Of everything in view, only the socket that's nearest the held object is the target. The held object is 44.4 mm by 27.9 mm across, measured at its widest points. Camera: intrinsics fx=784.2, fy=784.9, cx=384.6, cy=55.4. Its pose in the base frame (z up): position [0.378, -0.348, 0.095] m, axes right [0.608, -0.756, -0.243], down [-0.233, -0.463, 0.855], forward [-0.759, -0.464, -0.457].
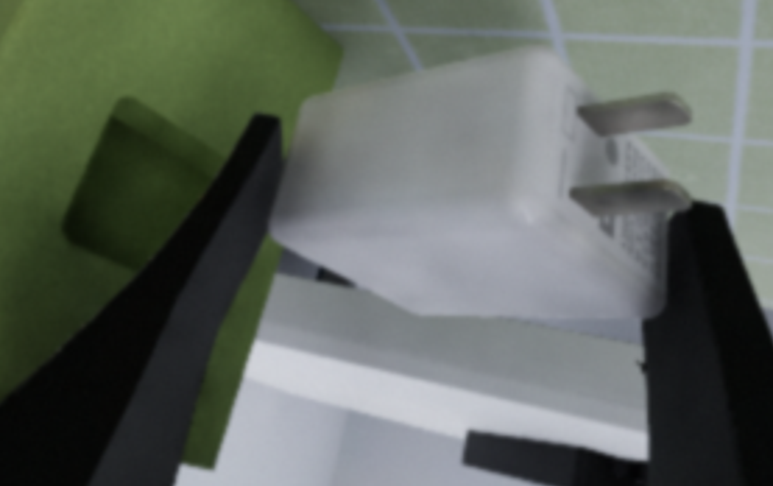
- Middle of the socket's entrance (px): (176, 206)
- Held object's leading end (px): (357, 210)
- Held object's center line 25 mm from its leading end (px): (464, 200)
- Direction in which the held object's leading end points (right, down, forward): [-0.75, 0.19, 0.63]
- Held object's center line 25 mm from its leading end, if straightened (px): (473, 216)
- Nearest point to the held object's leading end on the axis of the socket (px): (313, 215)
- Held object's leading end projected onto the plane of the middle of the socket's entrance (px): (224, 202)
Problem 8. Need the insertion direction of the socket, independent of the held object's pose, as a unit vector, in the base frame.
[-0.94, 0.33, 0.00]
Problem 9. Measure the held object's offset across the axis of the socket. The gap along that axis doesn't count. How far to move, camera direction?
13 mm toward the camera.
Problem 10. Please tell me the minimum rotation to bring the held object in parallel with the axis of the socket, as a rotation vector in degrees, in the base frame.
[-1, -3, -8]
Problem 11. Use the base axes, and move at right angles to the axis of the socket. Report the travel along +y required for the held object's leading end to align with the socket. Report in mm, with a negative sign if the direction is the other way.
11
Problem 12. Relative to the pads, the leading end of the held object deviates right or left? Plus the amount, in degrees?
48.1° left
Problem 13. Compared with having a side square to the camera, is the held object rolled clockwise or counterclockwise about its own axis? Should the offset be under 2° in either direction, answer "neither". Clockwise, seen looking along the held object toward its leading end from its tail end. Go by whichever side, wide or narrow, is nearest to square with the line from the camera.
Clockwise
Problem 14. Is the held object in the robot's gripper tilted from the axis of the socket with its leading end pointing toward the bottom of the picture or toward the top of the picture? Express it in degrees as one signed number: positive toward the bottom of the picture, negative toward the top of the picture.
6.1
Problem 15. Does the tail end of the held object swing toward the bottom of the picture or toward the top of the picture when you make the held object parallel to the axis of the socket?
Down
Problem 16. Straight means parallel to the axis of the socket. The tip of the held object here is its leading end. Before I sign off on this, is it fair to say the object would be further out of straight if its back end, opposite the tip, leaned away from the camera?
No
